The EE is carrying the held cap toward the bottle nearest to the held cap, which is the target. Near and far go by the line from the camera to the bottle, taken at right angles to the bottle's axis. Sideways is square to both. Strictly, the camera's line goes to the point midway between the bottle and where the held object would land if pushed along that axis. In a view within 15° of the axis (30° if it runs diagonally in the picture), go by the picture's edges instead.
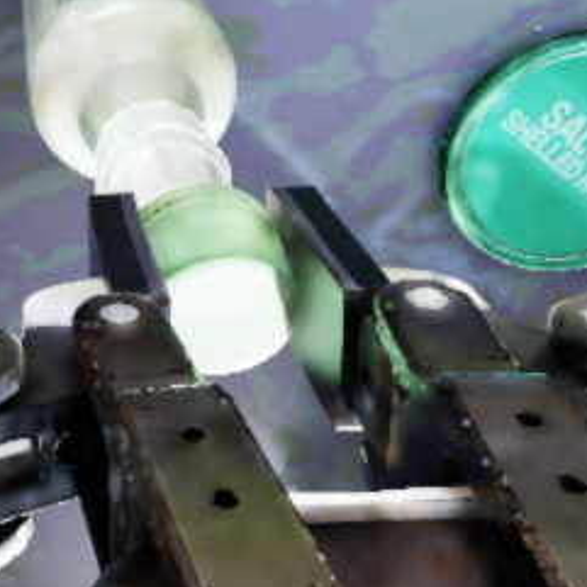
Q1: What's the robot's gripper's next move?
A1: Swing the held cap's back end 6.4° nearer to the camera, pivoting on its leading end. Shift the held cap 2.8 mm to the left. Then push it straight on.

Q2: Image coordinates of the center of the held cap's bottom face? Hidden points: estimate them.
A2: (198, 243)

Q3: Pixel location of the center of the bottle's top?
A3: (178, 235)

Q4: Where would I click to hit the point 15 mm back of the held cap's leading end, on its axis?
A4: (216, 302)

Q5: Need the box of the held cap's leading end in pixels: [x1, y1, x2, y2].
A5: [125, 182, 273, 300]

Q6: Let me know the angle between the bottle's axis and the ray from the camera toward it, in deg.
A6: 31.7°

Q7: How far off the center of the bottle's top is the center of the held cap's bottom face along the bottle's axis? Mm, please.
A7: 3.9 mm

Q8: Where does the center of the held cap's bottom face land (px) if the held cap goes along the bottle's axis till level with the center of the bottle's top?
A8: (194, 232)

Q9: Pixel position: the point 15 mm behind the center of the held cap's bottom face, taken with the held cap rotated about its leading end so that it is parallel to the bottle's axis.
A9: (215, 293)
